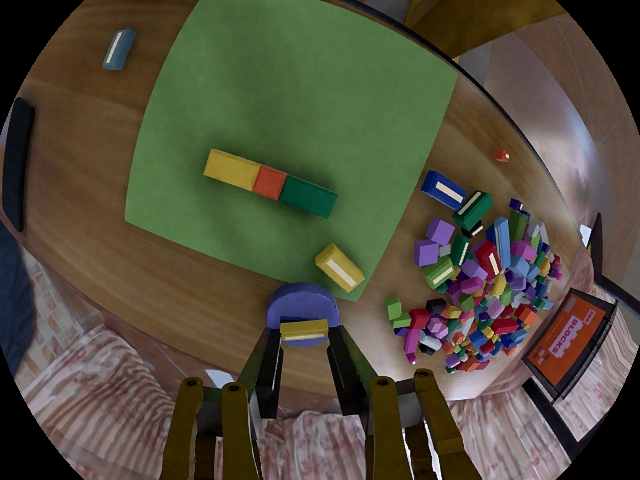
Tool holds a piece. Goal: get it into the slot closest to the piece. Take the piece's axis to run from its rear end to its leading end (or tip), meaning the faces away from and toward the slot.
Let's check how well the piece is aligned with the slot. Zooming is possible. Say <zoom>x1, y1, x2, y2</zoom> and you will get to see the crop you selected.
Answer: <zoom>260, 270, 360, 370</zoom>
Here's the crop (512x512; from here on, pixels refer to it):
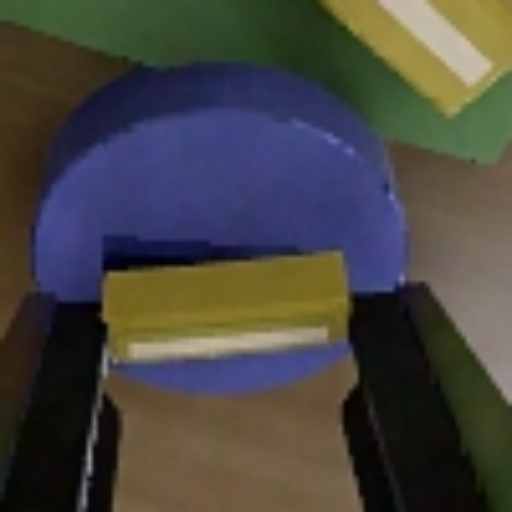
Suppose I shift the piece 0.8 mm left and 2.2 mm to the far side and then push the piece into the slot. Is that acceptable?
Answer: No. Turn the piece 12° clockwise, as seen from its rear end. Then make that move, and push it straight in.
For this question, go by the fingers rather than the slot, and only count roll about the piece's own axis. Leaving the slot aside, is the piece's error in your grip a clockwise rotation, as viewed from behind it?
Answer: No
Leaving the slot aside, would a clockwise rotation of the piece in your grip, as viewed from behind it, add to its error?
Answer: No
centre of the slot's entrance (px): x=219, y=268
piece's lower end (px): x=226, y=284
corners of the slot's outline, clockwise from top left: x=103, y=235, x=340, y=250, x=331, y=297, x=101, y=283
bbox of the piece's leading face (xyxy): [105, 250, 345, 314]
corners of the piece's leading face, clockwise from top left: x=105, y=272, x=341, y=250, x=345, y=293, x=114, y=314
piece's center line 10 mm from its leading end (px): x=228, y=333
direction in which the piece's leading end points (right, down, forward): [-0.08, -0.33, 0.94]
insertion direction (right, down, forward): [-0.09, -0.35, 0.93]
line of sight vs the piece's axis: 40°
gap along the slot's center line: 6.1 mm
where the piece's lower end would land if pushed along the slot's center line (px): x=225, y=256
